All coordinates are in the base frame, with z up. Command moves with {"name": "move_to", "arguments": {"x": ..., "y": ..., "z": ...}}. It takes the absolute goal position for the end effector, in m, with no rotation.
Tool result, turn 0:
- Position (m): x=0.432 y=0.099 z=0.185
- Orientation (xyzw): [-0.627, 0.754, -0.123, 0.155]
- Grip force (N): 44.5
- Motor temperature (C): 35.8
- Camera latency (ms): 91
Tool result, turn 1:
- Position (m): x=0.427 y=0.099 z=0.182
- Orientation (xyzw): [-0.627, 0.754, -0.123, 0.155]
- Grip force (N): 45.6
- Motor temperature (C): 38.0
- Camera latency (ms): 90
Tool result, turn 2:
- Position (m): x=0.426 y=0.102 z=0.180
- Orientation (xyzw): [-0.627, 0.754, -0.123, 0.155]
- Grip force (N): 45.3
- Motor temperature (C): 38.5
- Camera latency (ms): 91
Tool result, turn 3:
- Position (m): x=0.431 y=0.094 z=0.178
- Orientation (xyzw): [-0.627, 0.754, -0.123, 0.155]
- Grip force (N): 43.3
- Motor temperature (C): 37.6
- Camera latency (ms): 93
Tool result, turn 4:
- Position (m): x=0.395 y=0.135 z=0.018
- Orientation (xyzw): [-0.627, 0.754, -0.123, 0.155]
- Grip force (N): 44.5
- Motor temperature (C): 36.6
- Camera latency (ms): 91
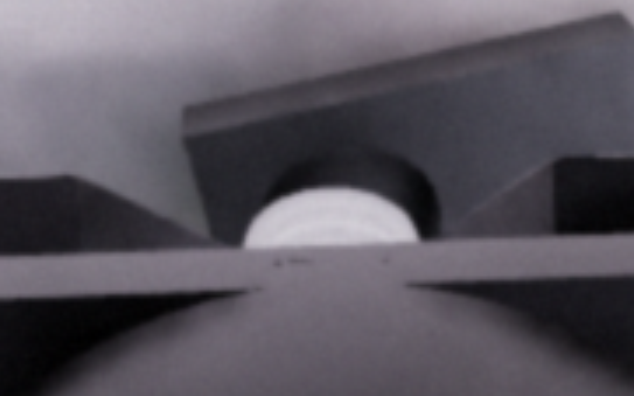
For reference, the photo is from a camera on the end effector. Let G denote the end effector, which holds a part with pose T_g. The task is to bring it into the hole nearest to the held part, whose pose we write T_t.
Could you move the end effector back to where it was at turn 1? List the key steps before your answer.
Now at x=0.395 y=0.135 z=0.018
Move by x=0.032 y=-0.036 z=0.164
x: 0.395 + 0.032 = 0.427
y: 0.135 - 0.036 = 0.099
z: 0.018 + 0.164 = 0.182
Answer: {"name": "move_to", "arguments": {"x": 0.427, "y": 0.099, "z": 0.182}}

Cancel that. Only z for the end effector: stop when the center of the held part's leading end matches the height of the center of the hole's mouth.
{"name": "move_to", "arguments": {"x": 0.395, "y": 0.135, "z": 0.013}}
